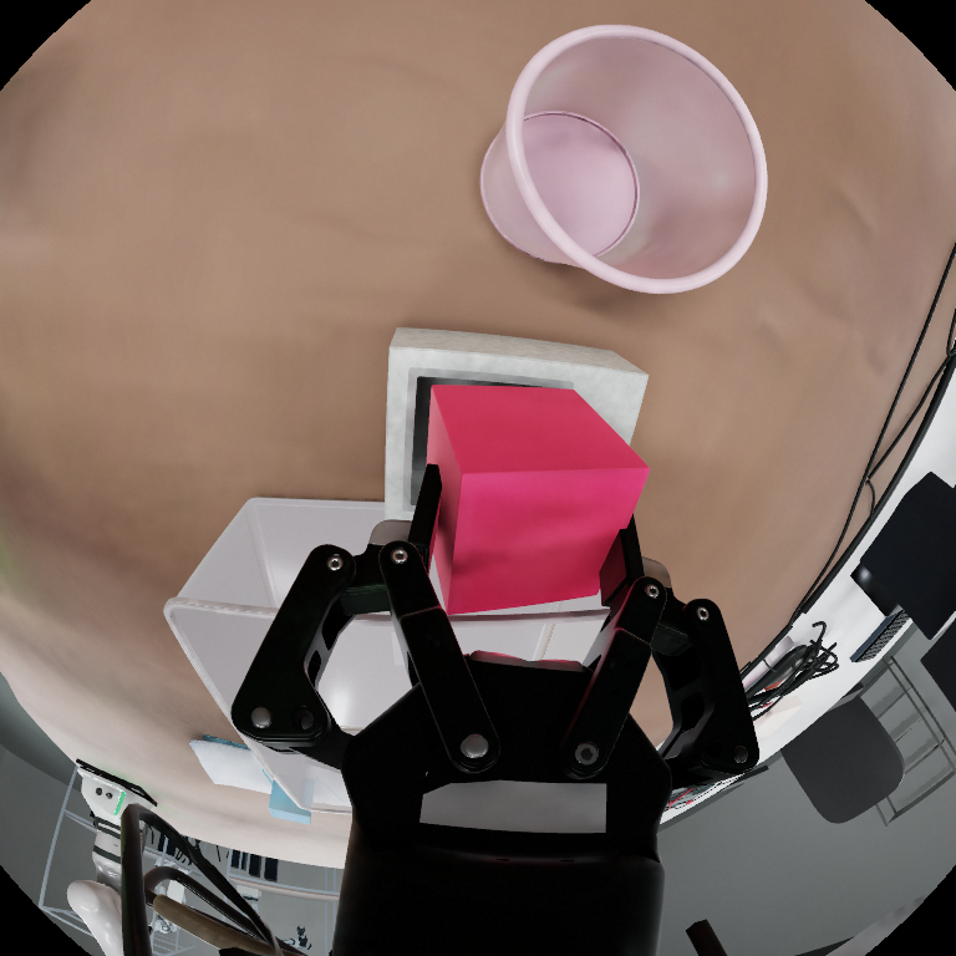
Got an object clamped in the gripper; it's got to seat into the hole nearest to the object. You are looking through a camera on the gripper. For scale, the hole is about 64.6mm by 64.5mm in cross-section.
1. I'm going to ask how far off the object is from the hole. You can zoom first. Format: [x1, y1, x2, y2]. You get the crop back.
[330, 270, 680, 620]
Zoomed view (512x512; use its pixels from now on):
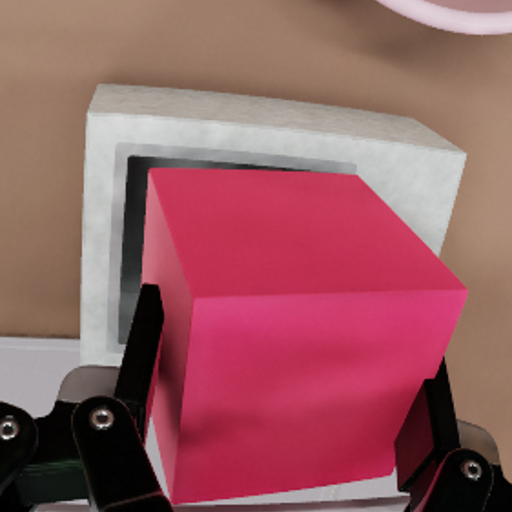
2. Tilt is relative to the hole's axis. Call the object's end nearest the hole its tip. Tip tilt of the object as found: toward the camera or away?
As found, the tip is tilted 7° toward the camera.
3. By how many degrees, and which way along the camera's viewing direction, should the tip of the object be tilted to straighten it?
7° away from the camera
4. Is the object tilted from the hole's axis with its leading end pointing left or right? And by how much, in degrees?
left, 5 degrees
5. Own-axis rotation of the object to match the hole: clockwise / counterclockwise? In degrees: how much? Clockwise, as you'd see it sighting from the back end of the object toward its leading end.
clockwise, 1 degree
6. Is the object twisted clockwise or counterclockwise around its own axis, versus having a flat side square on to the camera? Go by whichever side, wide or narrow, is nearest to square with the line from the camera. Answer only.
clockwise
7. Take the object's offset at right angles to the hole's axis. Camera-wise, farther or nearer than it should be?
Nearer
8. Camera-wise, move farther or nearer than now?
Farther
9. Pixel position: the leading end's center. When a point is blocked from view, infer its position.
x=243, y=264
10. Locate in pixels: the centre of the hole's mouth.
x=225, y=262
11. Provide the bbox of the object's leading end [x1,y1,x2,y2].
[137, 167, 358, 349]
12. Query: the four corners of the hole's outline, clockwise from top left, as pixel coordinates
x=127, y=155, x=344, y=173, x=305, y=351, x=117, y=344
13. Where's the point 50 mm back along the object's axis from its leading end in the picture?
x=297, y=373
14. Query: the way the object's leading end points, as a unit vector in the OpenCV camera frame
[-0.22, -0.57, 0.79]
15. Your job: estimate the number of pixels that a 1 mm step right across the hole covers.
3.2
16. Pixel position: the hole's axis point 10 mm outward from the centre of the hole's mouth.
x=229, y=277
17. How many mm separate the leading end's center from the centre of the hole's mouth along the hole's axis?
7 mm
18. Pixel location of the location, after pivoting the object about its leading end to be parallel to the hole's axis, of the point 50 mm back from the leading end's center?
x=275, y=361
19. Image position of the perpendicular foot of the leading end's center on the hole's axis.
x=228, y=272
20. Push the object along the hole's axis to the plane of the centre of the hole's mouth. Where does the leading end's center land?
x=240, y=254
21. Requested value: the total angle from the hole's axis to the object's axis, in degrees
8 degrees
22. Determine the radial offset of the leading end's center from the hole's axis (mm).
5 mm
